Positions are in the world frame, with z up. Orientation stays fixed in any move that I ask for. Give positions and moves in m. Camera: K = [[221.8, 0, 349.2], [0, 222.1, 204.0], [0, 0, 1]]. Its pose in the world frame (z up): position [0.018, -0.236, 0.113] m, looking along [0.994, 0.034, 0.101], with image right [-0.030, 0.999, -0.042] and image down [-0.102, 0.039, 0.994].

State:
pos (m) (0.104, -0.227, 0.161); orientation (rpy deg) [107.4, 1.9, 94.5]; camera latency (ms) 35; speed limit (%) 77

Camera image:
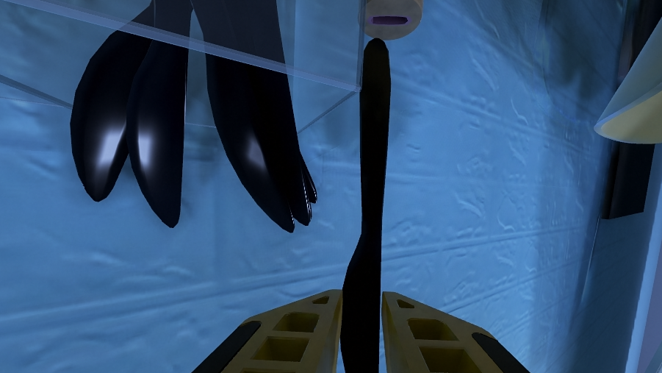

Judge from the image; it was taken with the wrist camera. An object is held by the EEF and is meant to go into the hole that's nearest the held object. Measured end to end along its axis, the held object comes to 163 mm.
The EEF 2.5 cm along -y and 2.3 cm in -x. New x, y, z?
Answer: (0.081, -0.252, 0.161)

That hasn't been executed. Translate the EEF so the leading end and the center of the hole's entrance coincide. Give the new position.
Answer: (0.103, -0.222, 0.153)

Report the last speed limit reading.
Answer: 77%
